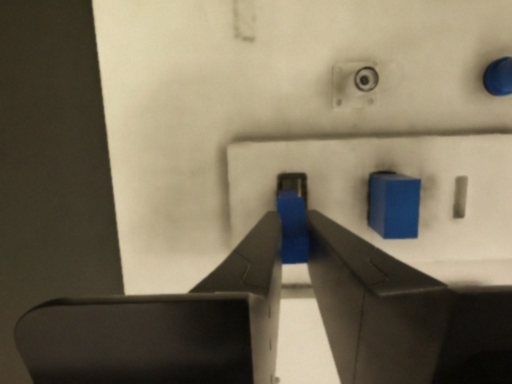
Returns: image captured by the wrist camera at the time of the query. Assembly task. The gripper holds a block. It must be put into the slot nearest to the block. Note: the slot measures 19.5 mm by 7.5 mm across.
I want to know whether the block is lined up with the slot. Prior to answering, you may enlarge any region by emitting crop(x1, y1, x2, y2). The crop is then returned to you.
crop(220, 130, 350, 260)
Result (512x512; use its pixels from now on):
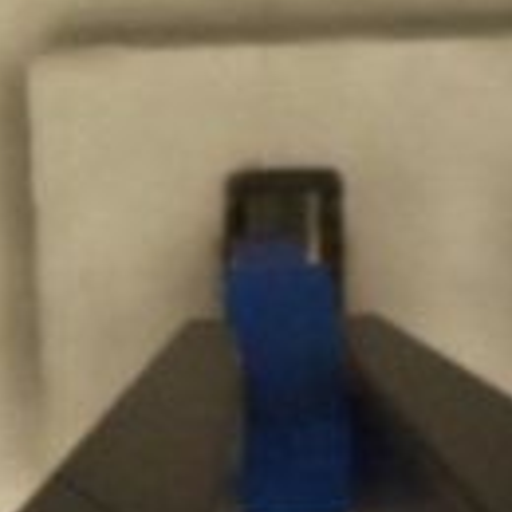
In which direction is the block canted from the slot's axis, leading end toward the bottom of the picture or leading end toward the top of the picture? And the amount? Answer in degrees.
up, 14°
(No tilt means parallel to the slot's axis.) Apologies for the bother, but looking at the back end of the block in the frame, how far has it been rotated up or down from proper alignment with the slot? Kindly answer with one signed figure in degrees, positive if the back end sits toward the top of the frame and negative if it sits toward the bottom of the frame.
-14°
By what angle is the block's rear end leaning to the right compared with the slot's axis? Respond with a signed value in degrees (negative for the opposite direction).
1
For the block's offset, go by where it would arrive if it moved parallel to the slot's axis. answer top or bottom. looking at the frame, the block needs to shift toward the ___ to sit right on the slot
top
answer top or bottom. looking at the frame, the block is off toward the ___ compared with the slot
bottom
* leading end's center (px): (267, 320)
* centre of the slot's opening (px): (283, 287)
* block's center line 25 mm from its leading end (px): (292, 466)
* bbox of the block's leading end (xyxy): [230, 232, 301, 403]
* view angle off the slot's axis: 13°
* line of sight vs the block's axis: 28°
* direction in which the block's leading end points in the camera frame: [0.01, -0.41, 0.91]
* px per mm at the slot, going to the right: 9.9
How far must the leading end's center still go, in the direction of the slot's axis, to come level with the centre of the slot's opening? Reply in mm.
Hard to tell when looking along the axis: probably 0 to 10 mm. A look from the side would help.
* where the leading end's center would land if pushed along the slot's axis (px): (263, 309)
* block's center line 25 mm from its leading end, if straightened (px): (290, 395)
